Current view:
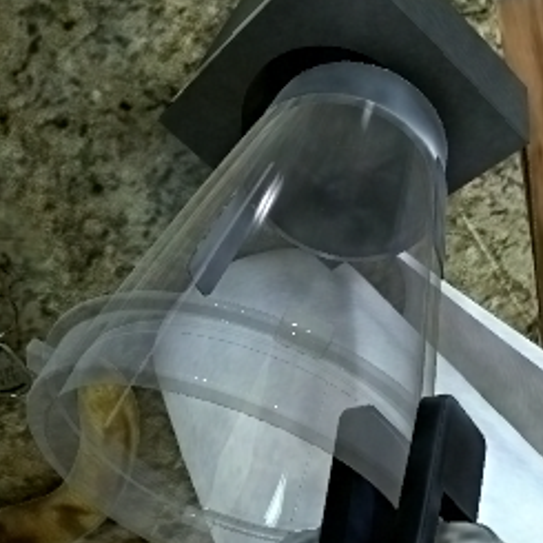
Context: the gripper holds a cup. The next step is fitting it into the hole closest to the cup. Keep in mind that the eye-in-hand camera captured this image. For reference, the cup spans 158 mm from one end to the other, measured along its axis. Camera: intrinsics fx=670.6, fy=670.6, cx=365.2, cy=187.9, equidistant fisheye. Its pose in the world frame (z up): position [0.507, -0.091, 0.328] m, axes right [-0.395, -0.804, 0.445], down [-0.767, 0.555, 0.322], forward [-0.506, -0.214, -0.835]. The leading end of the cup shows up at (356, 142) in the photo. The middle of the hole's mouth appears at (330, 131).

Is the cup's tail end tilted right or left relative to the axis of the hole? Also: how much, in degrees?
1° left
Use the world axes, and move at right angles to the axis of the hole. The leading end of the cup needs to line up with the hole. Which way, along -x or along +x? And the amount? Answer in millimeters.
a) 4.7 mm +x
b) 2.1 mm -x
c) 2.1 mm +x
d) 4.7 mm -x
a
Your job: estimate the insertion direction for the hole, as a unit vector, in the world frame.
[-0.02, -0.64, -0.77]
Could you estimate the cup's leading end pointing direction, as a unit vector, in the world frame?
[-0.03, -0.65, -0.76]
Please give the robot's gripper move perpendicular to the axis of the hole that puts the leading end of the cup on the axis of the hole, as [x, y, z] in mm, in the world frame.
[4.7, 8.3, -7.0]
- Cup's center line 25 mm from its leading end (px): (342, 177)
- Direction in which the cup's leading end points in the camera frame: [0.19, -0.58, 0.79]
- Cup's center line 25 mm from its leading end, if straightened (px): (343, 178)
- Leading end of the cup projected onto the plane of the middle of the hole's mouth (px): (359, 134)
